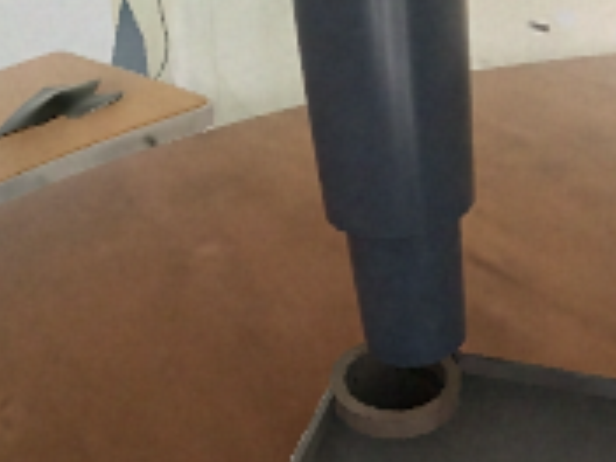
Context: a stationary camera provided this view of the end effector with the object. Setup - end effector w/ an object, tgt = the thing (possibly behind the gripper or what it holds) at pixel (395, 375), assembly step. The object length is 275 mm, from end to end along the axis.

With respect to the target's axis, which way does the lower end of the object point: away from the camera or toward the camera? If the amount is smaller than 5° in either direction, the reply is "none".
none
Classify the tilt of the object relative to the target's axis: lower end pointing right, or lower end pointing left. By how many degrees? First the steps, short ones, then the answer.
Lower end at x=415, y=332
30 mm back along its center line: x=388, y=91
If it were straight, that would be at x=425, y=86
The difference has a component of 36.5 px left
At about 10.33 px/mm, that's 36.5 / 10.33 = 3.5 mm
Its upper end leans asin(3.5 / 30) = 7° that way, so its lower end points right
=> right, 7°
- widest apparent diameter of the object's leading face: 103 px
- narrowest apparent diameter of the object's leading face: 64 px
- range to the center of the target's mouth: 8.3 cm
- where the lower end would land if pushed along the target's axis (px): x=415, y=372
